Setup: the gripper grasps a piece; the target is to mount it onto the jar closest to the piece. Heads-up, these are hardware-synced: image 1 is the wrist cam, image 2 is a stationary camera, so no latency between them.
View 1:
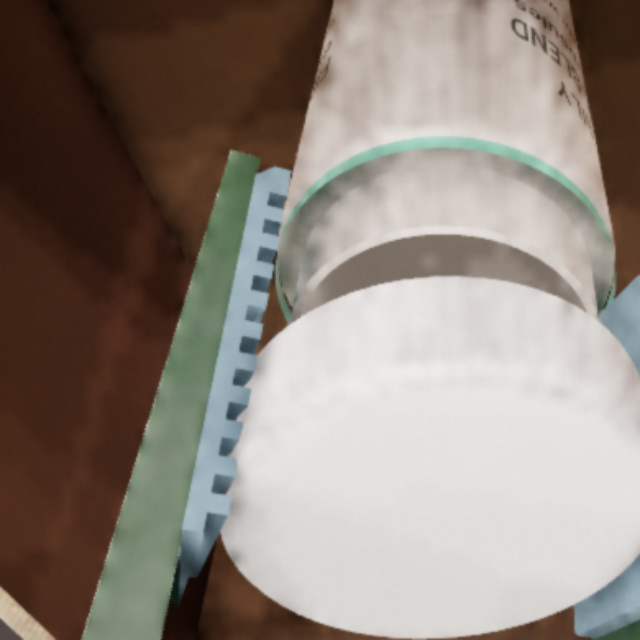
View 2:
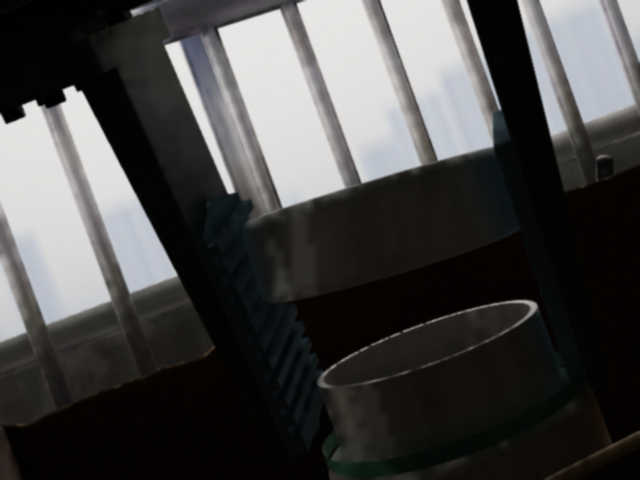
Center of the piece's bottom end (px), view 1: [442, 425]
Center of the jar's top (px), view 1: [446, 350]
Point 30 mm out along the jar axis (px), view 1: [442, 534]
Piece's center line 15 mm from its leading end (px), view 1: [448, 525]
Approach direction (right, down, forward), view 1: [-0.04, -0.68, 0.73]
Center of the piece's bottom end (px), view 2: [393, 265]
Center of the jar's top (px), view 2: [425, 342]
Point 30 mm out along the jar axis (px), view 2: [368, 190]
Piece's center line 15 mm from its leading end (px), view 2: [370, 188]
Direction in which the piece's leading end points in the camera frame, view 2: [0.29, 0.96, 0.02]
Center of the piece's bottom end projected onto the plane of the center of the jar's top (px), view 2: [421, 341]
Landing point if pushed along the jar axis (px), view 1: [443, 340]
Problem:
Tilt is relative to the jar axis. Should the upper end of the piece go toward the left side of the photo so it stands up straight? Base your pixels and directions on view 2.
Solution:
Yes
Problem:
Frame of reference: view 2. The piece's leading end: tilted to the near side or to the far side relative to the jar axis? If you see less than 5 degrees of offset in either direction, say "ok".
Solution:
ok
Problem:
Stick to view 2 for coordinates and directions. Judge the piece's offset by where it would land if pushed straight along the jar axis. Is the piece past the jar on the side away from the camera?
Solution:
Yes
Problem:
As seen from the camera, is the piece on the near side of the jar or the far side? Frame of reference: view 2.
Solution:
far
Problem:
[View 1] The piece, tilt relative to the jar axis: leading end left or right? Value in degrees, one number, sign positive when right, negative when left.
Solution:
-4
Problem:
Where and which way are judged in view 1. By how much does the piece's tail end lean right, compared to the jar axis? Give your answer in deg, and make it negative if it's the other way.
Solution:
4
